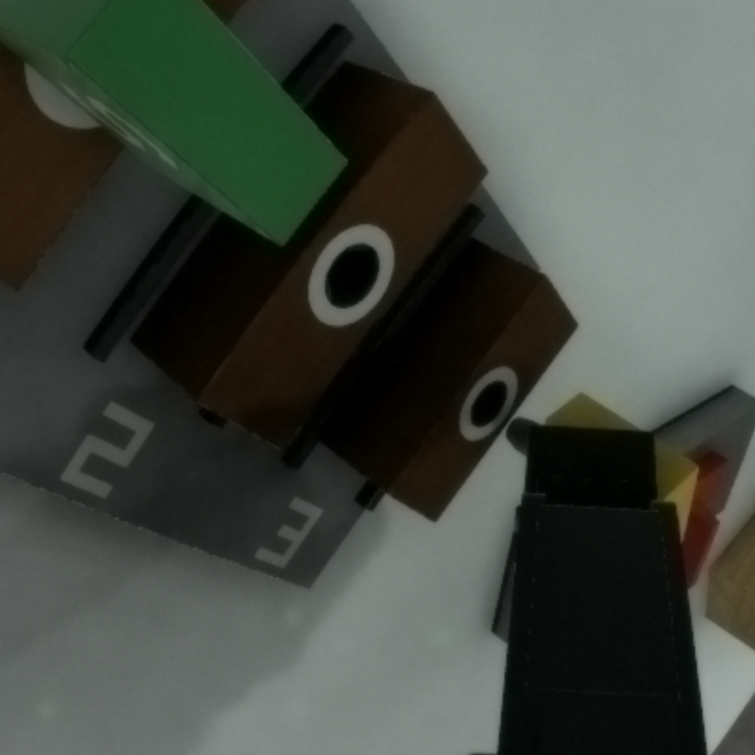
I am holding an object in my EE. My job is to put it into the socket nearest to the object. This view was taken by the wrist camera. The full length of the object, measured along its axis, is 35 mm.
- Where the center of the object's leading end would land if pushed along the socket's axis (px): [506, 422]
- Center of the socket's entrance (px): [488, 404]
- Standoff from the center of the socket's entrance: 1.7 mm
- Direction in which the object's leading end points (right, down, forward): [-0.73, -0.50, 0.46]
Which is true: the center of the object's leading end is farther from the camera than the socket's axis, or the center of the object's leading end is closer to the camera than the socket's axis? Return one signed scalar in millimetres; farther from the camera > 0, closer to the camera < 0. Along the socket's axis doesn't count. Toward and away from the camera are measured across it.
8.4
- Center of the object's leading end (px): [513, 427]
